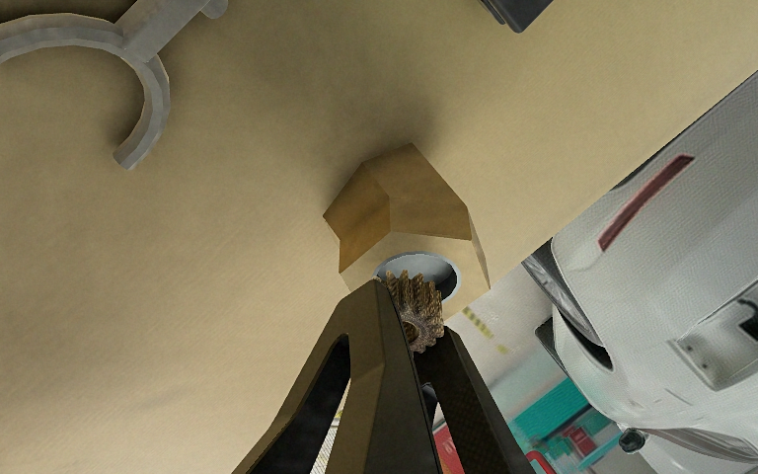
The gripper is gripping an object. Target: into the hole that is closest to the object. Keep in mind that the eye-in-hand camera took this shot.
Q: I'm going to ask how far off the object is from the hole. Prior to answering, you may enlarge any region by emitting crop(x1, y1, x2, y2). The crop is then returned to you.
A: crop(250, 150, 460, 360)
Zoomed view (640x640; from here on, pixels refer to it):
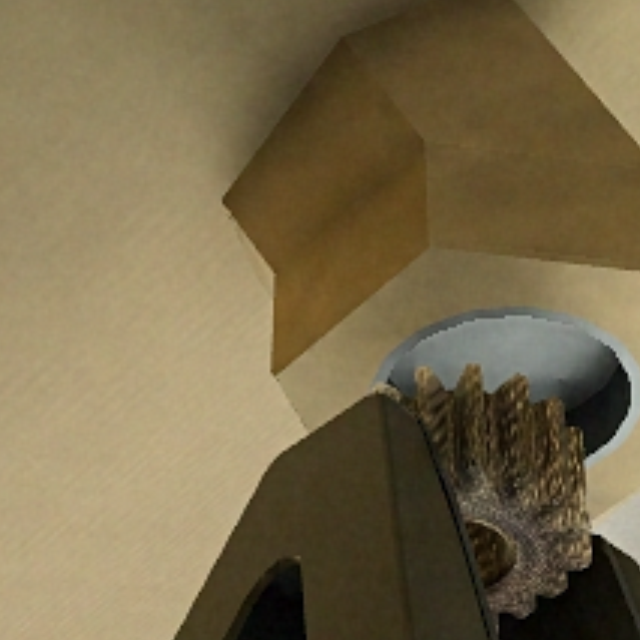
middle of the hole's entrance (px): (506, 402)
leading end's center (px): (456, 456)
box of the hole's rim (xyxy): [381, 315, 630, 480]
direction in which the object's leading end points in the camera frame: [0.00, -0.64, 0.76]
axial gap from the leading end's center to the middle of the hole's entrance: 8.6 mm
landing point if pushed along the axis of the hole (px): (452, 378)

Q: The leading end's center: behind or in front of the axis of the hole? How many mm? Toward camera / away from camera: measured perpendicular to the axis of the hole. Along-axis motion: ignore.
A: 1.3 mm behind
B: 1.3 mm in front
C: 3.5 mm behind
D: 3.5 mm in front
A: D

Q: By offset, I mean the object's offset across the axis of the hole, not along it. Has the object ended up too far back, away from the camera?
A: No

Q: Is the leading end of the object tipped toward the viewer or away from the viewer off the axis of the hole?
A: away

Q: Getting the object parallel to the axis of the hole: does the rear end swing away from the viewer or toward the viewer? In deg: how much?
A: 5 deg away
